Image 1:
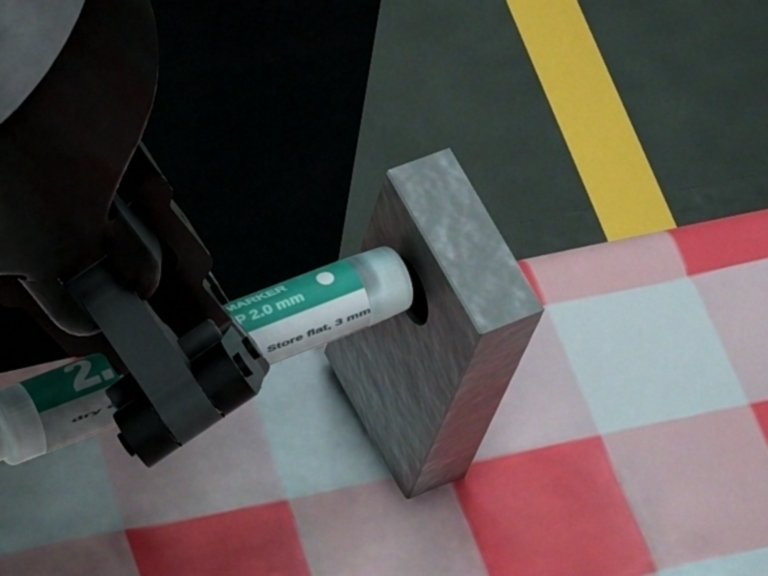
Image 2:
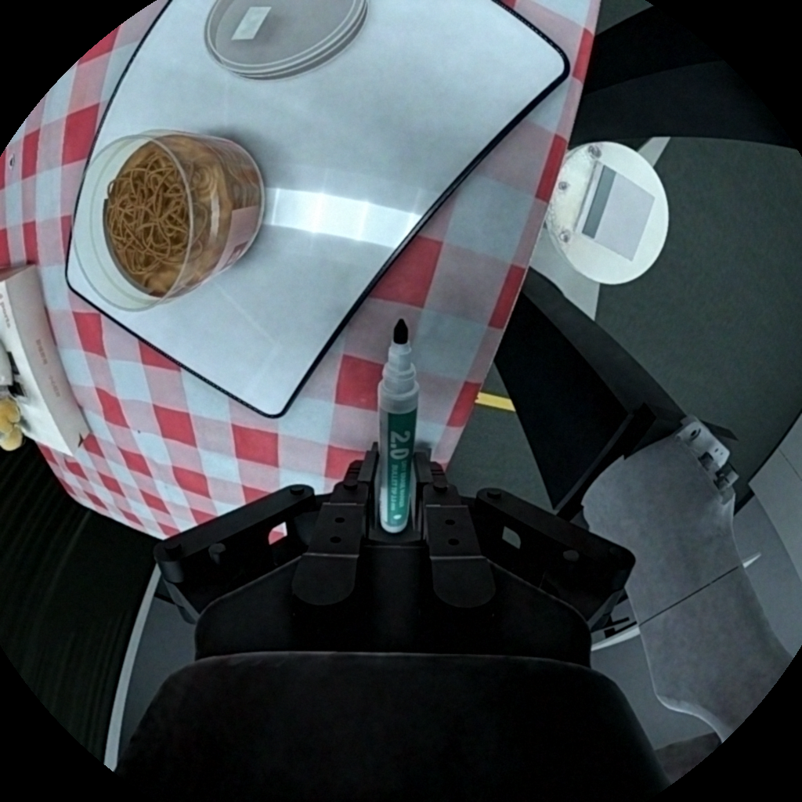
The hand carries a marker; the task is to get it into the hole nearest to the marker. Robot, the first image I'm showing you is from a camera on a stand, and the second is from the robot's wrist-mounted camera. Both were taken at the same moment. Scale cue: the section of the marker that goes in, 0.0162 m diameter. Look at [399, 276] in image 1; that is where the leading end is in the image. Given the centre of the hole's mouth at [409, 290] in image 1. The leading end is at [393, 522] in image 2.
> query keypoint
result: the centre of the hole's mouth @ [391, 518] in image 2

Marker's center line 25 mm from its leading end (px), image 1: [302, 313]
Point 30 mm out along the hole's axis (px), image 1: [293, 334]
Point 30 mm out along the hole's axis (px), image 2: [392, 489]
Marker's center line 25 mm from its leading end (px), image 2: [394, 498]
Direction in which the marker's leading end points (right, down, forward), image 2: [-0.03, 0.80, 0.60]
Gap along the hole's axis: 2.4 mm
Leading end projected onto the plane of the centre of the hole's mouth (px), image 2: [393, 524]
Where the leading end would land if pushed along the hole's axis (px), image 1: [408, 272]
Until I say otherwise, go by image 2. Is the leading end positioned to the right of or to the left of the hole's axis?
Right
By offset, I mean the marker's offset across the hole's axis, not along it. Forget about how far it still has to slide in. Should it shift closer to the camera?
No
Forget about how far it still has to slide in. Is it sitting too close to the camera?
Yes
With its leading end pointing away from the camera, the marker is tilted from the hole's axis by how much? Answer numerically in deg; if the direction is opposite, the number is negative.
0
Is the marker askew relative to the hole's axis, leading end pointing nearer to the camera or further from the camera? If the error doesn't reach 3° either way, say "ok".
ok
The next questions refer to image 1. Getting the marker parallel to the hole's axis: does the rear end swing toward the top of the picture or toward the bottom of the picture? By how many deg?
0°
